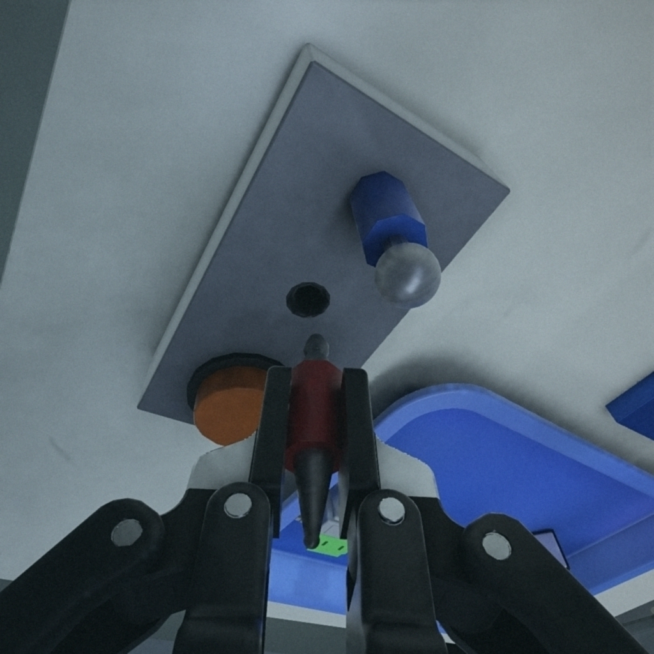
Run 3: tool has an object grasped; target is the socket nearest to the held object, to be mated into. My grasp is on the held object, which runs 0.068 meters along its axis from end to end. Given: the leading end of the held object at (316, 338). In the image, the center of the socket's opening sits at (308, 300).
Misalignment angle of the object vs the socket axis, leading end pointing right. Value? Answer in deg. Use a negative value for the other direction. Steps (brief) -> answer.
Leading end at (316, 338)
50 mm back along its center line: (313, 474)
If it were straight, that would be at (329, 473)
The difference has a component of 15.8 px left
At about 4.12 px/mm, that's 15.8 / 4.12 = 3.8 mm
Its back end leans asin(3.8 / 50) = 4° that way, so its leading end points right
Answer: +4
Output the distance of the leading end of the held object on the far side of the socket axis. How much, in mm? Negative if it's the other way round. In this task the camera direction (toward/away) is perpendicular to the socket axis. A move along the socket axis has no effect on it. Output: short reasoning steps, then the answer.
Leading end at (316, 338), socket at (308, 300)
Gap along the axis ≈ 14.9 mm
Pushed straight in, it lands at (313, 311)
Its miss has a component of 11.2 px away from the camera
Scale that way ≈ 2.31 px/mm
Offset = 11.2 / 2.31 = 4.8 mm
Answer: +4.8
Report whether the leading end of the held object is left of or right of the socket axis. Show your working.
Leading end at (316, 338), socket at (308, 300)
Gap along the axis ≈ 14.9 mm
Pushed straight in, it lands at (313, 311)
Its miss has a component of 4.8 px right
Scale that way ≈ 2.88 px/mm
Offset = 4.8 / 2.88 = 1.7 mm
Answer: Right
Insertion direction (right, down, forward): [-0.08, -0.63, 0.77]
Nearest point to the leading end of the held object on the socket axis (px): (310, 327)
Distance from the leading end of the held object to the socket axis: 5.1 mm
